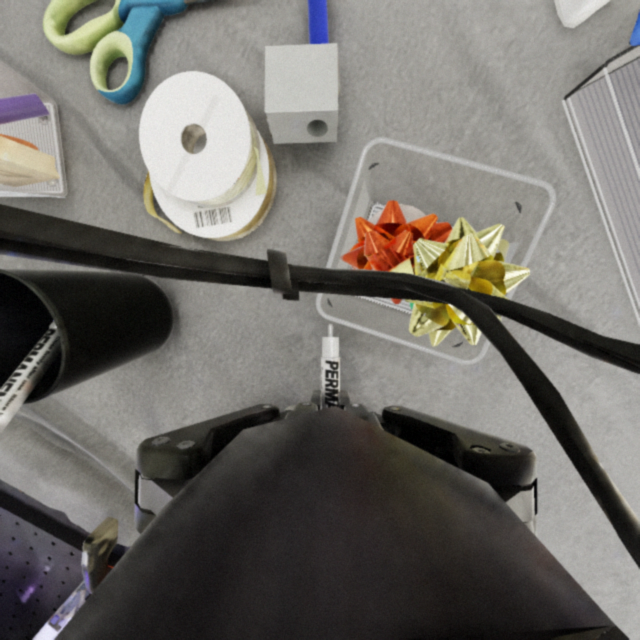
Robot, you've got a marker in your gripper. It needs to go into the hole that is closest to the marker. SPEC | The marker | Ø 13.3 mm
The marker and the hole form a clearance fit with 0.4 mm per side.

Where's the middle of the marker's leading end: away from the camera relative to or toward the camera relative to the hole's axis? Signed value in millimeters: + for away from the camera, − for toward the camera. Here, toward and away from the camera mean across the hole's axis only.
12
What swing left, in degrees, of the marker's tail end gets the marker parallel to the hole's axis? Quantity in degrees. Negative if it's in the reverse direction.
-1
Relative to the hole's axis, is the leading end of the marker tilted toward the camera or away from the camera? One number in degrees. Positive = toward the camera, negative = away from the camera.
0
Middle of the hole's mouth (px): [317, 128]
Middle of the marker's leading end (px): [330, 323]
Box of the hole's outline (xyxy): [306, 119, 327, 136]
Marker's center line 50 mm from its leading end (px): [330, 400]
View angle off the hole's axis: 49°
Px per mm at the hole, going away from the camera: 1.2
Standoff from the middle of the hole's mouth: 129 mm
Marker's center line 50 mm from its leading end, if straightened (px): [331, 400]
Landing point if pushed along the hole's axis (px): [328, 142]
